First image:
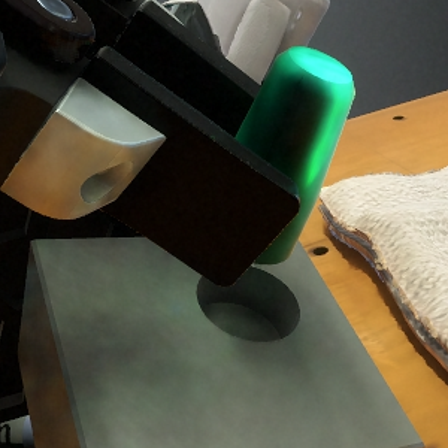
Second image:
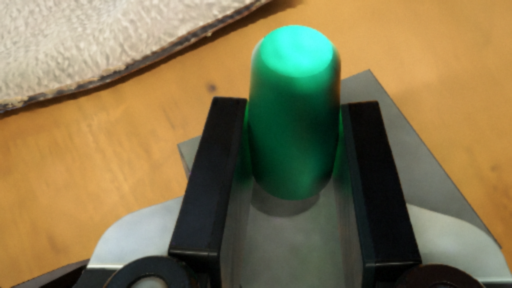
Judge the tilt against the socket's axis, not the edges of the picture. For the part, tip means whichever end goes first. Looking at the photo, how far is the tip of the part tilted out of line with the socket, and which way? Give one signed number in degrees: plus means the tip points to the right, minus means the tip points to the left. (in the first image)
-4°
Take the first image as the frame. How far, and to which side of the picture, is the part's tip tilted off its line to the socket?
4° to the left
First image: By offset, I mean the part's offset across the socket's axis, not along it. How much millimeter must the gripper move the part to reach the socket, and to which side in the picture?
5 mm to the right
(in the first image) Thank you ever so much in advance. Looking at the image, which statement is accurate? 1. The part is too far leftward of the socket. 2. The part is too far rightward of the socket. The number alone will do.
1
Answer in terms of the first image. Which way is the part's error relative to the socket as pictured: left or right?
Left
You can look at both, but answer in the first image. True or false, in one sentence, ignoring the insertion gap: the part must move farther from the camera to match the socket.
True, it must move farther from the camera.
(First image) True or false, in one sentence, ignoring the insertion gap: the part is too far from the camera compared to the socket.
False, it is not too far from the camera.
